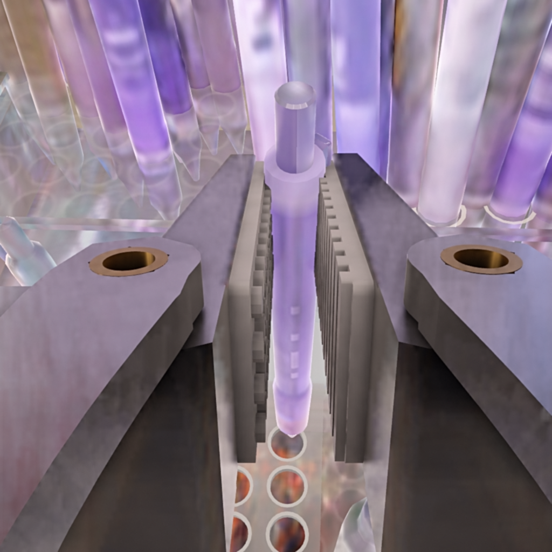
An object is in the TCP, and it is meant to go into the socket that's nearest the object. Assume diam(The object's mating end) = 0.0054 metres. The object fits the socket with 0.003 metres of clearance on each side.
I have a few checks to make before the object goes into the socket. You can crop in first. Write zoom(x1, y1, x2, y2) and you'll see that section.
zoom(230, 380, 330, 480)
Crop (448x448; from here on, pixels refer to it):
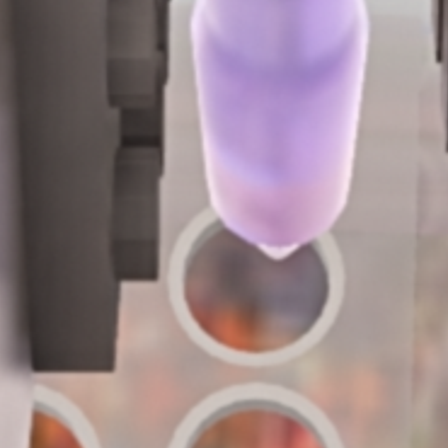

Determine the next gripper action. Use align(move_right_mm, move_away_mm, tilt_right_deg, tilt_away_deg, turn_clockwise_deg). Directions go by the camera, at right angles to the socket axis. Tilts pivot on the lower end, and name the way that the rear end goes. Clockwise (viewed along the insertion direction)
align(-1.7, -1.9, -1, 1, 0)
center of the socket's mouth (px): [256, 278]
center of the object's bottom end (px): [277, 250]
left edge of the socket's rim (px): [181, 280]
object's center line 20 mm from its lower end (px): [278, 158]
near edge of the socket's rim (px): [258, 352]
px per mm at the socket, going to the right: 12.8
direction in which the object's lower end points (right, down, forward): [0.02, 0.56, 0.83]
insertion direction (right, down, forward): [0.03, 0.58, 0.81]

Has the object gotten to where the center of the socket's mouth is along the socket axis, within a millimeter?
yes
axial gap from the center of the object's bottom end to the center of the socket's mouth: 0.7 mm
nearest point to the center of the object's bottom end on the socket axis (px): [256, 275]
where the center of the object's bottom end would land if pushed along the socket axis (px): [277, 253]
